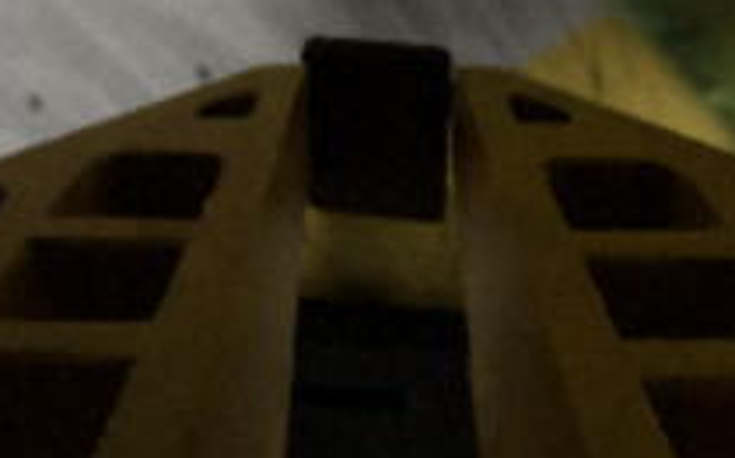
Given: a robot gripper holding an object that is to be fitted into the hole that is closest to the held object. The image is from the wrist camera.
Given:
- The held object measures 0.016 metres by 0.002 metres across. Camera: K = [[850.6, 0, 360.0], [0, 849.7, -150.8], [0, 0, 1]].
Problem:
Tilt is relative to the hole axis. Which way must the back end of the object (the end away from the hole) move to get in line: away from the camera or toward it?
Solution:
Toward it
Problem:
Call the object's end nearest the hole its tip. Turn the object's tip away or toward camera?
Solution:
away
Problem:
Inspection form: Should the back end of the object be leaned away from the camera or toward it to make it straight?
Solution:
The back end should be leaned 5° toward the camera.
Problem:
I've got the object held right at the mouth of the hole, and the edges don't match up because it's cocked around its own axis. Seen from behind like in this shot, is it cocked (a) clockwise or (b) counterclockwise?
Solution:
a
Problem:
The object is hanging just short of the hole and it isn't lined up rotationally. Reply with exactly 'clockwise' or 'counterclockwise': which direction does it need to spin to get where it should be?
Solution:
counterclockwise
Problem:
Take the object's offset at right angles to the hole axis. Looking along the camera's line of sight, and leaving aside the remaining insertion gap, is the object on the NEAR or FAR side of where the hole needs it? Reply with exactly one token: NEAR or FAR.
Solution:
FAR
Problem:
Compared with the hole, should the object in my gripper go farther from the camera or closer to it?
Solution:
It should go closer to the camera.
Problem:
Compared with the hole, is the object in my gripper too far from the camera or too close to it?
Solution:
It's too far from the camera.
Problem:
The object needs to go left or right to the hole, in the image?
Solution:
Left
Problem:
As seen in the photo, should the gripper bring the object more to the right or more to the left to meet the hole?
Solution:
It should bring it more to the left.
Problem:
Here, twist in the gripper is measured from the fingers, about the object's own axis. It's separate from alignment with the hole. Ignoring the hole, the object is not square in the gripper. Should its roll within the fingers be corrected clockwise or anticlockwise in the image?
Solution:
Anticlockwise
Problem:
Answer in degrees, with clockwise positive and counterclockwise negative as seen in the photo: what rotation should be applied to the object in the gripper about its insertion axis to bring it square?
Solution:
-7°
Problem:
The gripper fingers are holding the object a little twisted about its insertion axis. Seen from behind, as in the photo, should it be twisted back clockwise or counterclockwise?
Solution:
Counterclockwise
